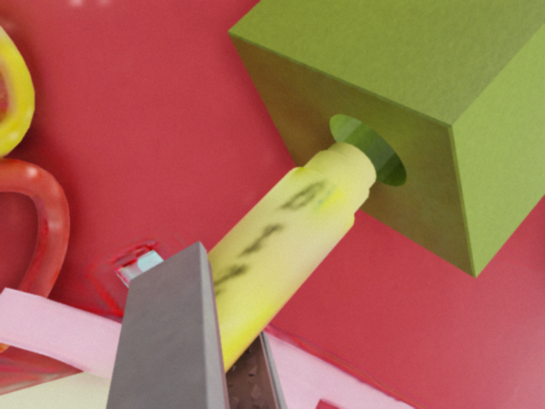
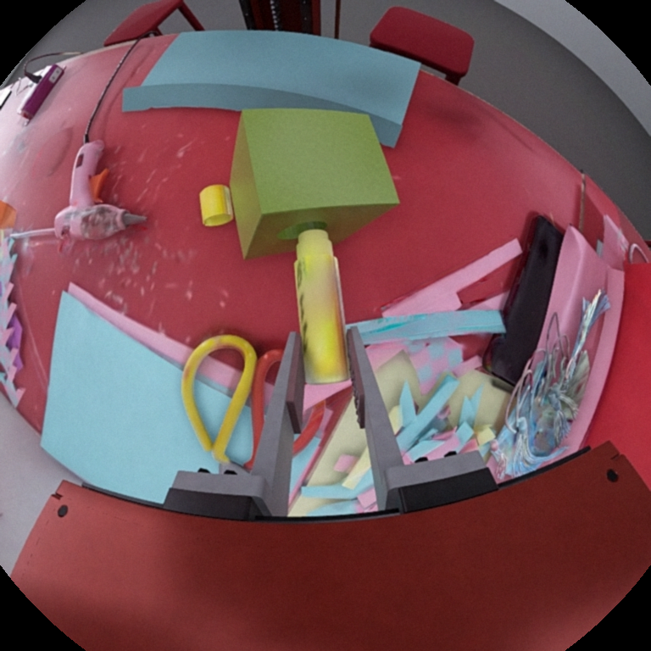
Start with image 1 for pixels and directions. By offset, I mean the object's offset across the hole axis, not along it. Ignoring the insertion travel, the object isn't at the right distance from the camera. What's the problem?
It's too far from the camera.

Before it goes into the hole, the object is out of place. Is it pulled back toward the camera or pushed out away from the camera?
Pushed out

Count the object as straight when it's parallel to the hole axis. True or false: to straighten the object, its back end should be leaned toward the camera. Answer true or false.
false

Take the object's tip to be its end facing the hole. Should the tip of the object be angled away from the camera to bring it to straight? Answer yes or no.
no
